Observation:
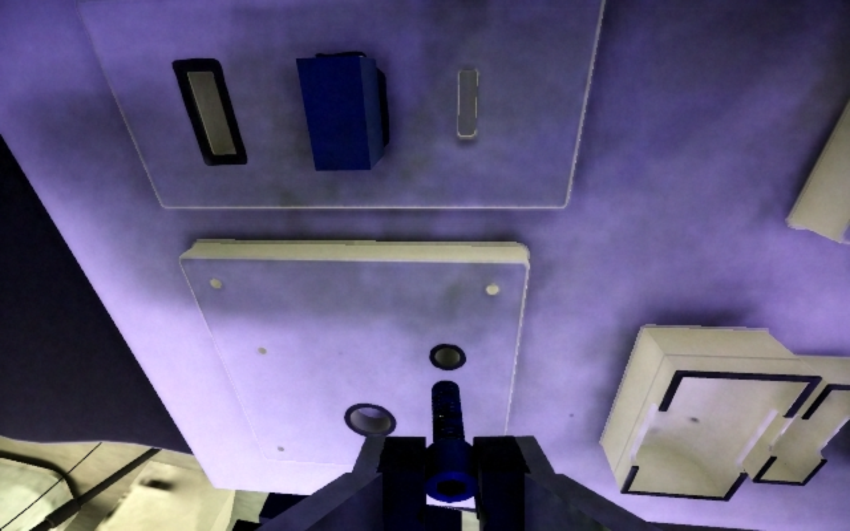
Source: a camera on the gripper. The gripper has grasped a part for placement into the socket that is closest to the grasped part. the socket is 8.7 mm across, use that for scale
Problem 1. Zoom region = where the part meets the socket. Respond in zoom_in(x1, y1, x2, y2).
zoom_in(300, 230, 570, 500)
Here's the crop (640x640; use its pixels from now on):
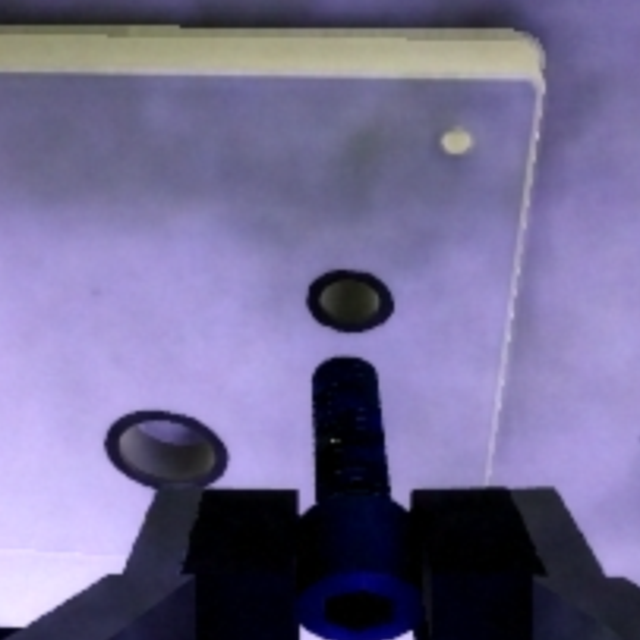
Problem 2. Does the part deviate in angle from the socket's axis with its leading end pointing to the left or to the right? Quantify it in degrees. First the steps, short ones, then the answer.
Leading end at (344, 375)
20 mm back along its center line: (353, 529)
If it were straight, that would be at (338, 529)
The difference has a component of 15.3 px to the right
At about 9.65 px/mm, that's 15.3 / 9.65 = 1.6 mm
Its tail end leans asin(1.6 / 20) = 5° that way, so its leading end points to the left
Final answer: Left, 5 degrees
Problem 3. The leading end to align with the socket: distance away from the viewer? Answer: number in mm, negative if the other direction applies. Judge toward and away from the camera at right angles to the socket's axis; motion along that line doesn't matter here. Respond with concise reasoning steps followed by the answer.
Leading end at (344, 375), socket at (349, 302)
Gap along the axis ≈ 18.1 mm
Pushed straight in, it lands at (348, 275)
Its miss has a component of 26.7 px toward the viewer
Scale that way ≈ 5.06 px/mm
Offset = 26.7 / 5.06 = 5.3 mm
Final answer: +5.3
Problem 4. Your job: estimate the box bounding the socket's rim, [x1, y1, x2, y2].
[320, 280, 379, 323]
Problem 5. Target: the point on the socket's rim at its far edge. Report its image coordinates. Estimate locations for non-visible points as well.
(348, 323)
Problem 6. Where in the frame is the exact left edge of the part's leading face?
(311, 375)
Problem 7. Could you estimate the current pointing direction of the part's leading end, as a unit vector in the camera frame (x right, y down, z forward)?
[0.00, -0.49, 0.87]
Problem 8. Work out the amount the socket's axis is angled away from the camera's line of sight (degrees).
44 degrees
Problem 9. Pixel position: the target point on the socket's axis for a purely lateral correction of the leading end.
(346, 403)
